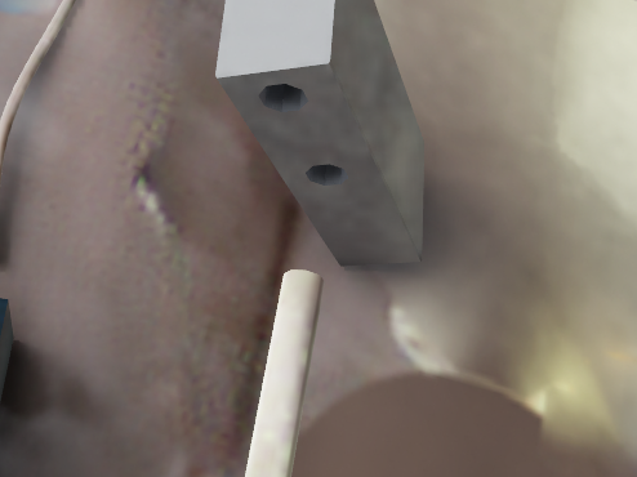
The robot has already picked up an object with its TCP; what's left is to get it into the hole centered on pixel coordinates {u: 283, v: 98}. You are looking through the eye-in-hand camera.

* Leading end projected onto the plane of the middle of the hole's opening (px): [320, 70]
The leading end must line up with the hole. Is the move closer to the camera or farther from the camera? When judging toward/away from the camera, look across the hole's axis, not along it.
Farther
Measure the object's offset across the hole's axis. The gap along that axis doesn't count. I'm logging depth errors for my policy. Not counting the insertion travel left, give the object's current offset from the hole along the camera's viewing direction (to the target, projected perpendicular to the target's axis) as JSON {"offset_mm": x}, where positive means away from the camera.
{"offset_mm": -8}
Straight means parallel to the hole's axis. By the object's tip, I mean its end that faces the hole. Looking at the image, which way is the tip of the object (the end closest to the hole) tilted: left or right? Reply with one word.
right
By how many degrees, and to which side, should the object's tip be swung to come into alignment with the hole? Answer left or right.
5 degrees, left
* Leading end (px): [304, 277]
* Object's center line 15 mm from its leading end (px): [284, 385]
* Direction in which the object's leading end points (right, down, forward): [0.17, -0.91, 0.38]
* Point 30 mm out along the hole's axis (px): [266, 273]
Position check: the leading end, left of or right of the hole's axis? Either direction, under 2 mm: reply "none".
Right
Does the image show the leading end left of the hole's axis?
No
